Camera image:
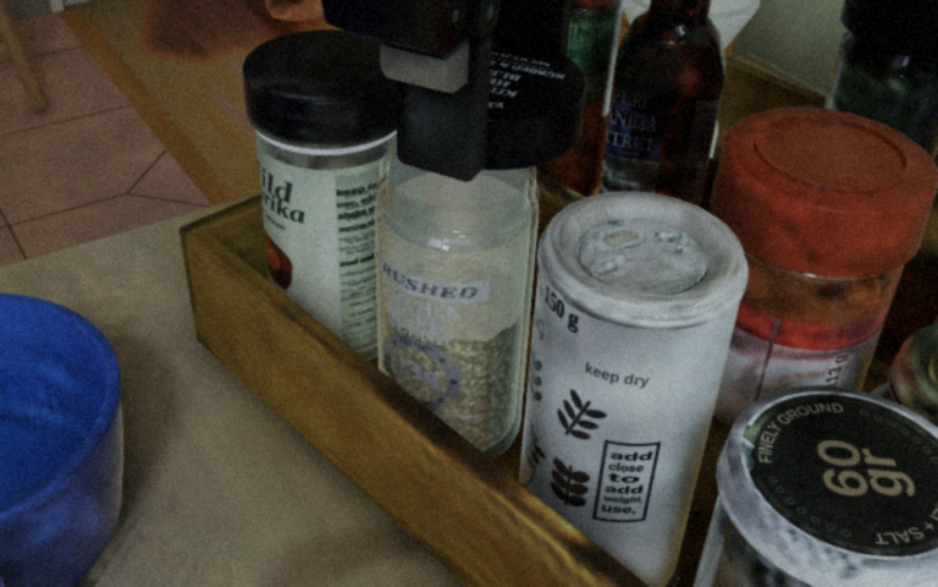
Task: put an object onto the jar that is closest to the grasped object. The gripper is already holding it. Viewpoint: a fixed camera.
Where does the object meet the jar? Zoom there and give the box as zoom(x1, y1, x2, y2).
zoom(220, 0, 650, 430)
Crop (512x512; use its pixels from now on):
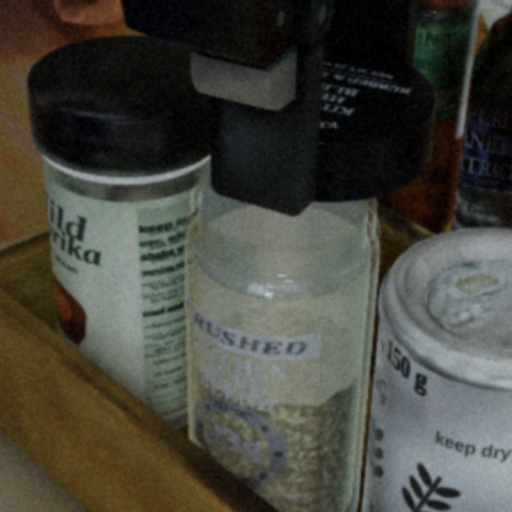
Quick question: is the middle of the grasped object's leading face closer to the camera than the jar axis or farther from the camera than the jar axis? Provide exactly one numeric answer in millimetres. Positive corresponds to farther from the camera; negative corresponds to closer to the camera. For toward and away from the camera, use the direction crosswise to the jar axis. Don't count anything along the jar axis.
-3.0
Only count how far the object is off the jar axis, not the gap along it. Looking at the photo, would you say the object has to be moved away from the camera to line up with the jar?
Yes
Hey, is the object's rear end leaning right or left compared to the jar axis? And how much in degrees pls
0 degrees
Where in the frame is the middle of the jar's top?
(283, 199)
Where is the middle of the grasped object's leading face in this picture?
(322, 146)
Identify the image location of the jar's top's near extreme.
(280, 251)
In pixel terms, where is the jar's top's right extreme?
(377, 203)
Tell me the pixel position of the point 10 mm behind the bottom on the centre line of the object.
(324, 105)
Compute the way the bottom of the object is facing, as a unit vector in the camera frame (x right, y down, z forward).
[-0.04, 0.79, 0.61]
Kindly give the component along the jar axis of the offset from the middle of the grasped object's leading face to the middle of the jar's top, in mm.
16.2 mm
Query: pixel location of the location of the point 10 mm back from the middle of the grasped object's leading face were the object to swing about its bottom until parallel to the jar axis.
(324, 105)
